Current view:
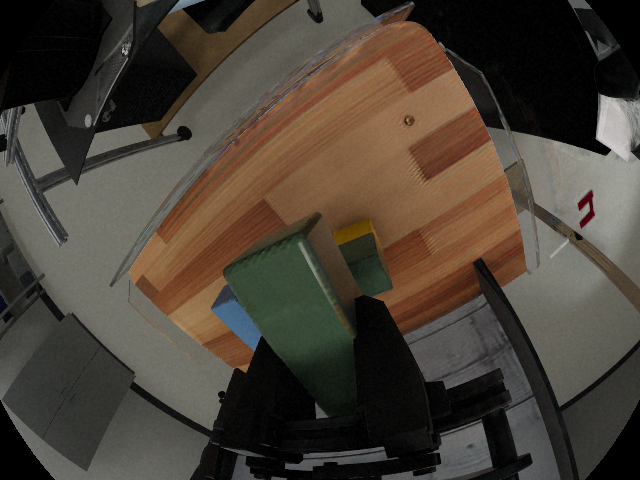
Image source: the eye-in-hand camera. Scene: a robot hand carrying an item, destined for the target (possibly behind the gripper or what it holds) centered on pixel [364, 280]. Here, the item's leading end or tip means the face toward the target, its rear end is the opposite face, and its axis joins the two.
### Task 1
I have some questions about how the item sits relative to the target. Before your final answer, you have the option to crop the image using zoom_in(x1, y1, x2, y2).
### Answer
zoom_in(170, 130, 490, 450)
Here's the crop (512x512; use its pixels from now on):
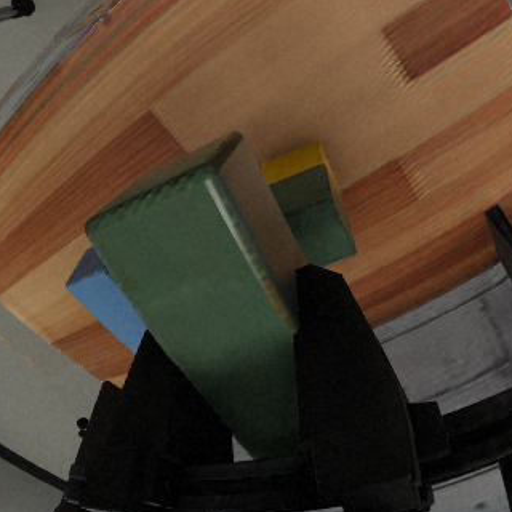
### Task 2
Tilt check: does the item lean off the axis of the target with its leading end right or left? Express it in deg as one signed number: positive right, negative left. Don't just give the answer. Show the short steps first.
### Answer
Leading end at (265, 299)
20 mm back along its center line: (255, 348)
If it were straight, that would be at (262, 359)
The difference has a component of 5.9 px left
At about 4.37 px/mm, that's 5.9 / 4.37 = 1.4 mm
Its rear end leans asin(1.4 / 20) = 4° that way, so its leading end points right
=> 4
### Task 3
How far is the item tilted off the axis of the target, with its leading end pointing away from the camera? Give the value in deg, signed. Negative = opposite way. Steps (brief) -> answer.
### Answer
If it were straight, the item would be seen about 46° from end-on
It's seen about 36° from end-on
Its rear end leans 46 - 36 = 10° towards the camera, so its leading end points away from the camera
=> 10
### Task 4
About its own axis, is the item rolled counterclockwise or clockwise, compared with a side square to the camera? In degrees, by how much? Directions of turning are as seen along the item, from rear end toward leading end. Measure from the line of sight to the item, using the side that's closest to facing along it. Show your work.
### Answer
Across its leading end, its midline runs from (217, 314) to (317, 281)
Square to the camera, that would run from (211, 287) to (320, 308)
So it's rolled about 35° counterclockwise
=> counterclockwise, 35 degrees
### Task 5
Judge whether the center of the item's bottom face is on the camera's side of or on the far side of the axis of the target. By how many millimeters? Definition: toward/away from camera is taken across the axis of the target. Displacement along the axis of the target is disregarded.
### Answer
camera's side, 14.4 mm
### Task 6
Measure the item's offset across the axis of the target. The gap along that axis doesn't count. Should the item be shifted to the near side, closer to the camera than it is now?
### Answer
No
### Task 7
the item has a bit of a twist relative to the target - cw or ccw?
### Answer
cw
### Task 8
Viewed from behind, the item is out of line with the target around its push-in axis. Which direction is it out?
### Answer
Clockwise
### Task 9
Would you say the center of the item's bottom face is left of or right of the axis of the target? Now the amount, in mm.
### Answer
left, 14.5 mm
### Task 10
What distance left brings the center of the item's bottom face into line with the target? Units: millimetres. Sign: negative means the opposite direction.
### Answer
-14.5
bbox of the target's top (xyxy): [256, 195, 361, 280]
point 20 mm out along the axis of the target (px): (313, 277)
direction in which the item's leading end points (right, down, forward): [0.17, -0.30, 0.94]
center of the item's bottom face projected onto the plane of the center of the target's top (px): (269, 211)
